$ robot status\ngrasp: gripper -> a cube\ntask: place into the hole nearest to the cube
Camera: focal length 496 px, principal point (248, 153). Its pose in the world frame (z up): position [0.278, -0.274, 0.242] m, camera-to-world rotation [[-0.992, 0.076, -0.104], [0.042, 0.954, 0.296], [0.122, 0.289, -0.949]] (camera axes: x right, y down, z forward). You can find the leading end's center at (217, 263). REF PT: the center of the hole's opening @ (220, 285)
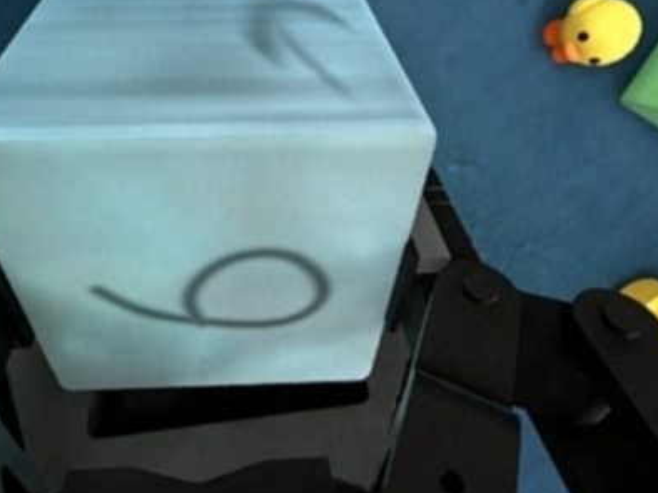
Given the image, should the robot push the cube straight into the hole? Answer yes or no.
No. Tilt the cube's tail end 11 degrees closer to the camera, pivoting on its leading end. Turn it 5 degrees counterclockwise, as seen from its tail end. Then guide it straight in.
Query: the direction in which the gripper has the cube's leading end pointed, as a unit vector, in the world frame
[0.01, 0.93, -0.37]
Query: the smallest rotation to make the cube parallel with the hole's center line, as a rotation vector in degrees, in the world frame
[-11, 0, 0]
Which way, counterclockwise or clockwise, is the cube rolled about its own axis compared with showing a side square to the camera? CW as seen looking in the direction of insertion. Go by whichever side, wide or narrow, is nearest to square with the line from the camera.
clockwise
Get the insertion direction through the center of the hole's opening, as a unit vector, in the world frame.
[0.00, 0.84, -0.54]
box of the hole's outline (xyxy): [85, 178, 372, 441]
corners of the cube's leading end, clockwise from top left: (114, 181), (319, 177), (368, 382), (62, 394)
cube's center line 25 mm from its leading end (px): (215, 198)
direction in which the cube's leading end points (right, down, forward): [-0.01, 0.78, 0.63]
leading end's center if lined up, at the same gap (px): (219, 264)
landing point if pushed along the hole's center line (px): (218, 284)
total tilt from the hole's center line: 11 degrees
